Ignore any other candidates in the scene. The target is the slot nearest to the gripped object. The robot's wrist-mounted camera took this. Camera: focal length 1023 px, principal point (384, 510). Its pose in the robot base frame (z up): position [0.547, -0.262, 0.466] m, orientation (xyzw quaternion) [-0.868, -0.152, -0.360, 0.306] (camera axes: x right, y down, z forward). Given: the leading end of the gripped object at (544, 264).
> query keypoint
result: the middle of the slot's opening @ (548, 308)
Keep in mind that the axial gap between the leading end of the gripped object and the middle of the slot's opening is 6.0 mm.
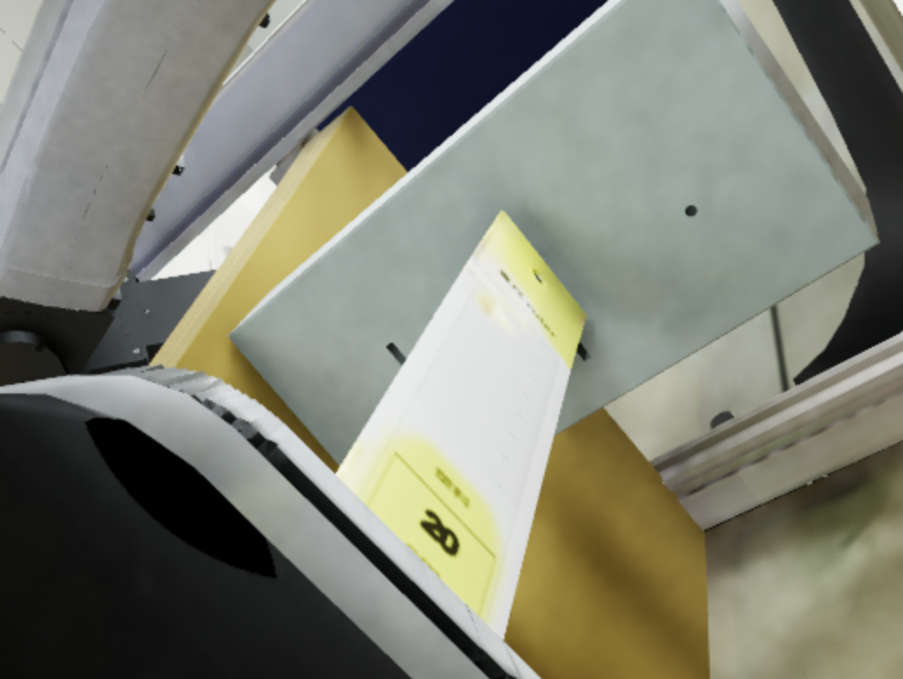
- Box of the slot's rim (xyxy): [504, 253, 589, 360]
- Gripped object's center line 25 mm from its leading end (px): (532, 294)
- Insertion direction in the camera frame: [0.28, -0.55, 0.78]
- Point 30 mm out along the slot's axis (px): (530, 354)
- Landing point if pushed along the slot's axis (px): (547, 256)
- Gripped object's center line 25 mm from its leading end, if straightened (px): (528, 300)
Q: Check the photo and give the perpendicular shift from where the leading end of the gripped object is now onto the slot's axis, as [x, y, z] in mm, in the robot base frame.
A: [11.8, -4.3, -9.1]
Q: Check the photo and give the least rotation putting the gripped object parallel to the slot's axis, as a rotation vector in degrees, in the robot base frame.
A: [4, -1, 2]
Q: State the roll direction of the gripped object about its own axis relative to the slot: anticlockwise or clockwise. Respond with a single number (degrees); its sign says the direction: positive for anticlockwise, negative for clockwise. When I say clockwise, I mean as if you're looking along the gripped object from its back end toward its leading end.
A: +1
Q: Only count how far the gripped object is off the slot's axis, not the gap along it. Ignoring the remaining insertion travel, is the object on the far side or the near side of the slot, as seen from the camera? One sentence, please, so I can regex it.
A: It is on the near side.
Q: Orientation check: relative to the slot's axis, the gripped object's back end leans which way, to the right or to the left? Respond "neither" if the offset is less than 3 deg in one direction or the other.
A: neither
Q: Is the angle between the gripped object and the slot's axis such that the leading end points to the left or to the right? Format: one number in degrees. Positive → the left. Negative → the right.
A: +1
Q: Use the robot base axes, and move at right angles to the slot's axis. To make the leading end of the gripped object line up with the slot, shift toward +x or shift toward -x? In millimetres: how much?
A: 11.8 mm +x
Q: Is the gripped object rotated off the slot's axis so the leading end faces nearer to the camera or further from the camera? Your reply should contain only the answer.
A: Further
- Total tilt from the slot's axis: 4 deg
